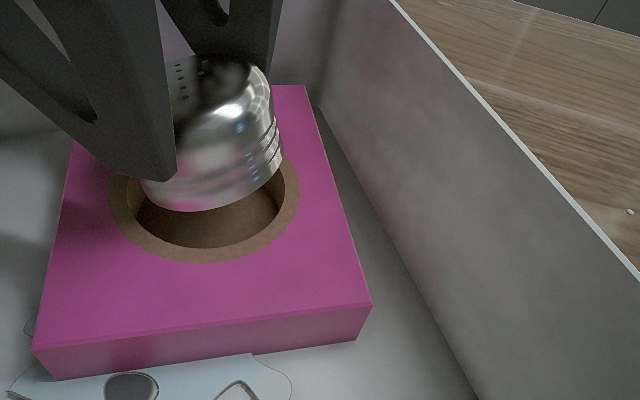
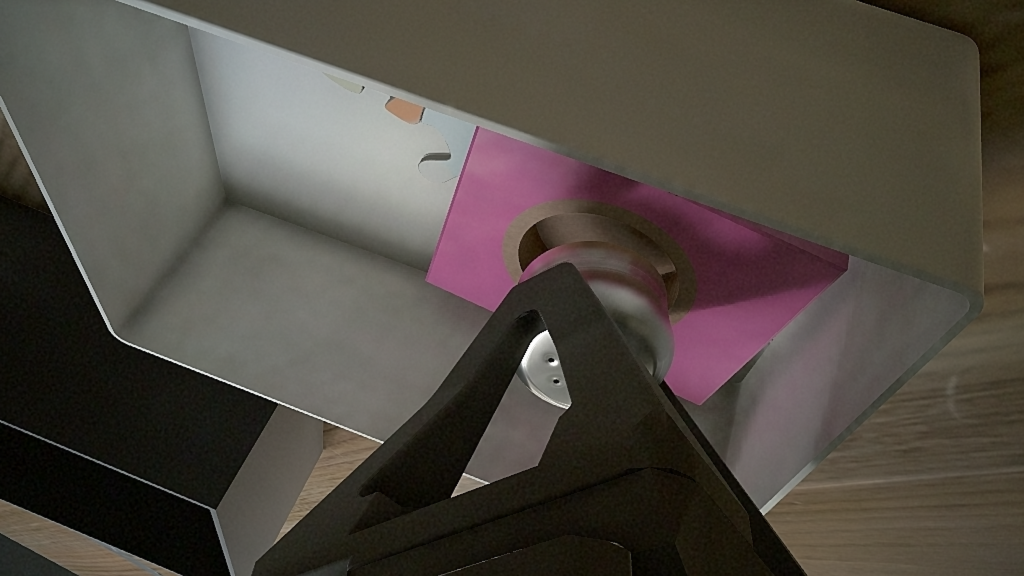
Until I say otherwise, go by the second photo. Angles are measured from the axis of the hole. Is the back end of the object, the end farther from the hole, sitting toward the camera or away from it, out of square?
Toward the camera

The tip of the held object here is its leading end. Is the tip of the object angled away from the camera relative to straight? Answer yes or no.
yes

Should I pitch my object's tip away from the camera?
No.

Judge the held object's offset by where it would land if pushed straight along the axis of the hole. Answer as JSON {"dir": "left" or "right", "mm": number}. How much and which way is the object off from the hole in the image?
{"dir": "right", "mm": 0.9}

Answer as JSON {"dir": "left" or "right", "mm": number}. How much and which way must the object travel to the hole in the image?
{"dir": "left", "mm": 0.9}

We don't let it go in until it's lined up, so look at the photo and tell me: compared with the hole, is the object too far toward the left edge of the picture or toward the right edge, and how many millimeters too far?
Toward the right edge, 0.9 mm

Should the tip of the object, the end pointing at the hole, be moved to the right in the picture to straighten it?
Yes

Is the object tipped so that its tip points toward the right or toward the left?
Its tip points toward the left.

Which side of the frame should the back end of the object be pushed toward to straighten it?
Left

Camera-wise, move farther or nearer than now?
Nearer
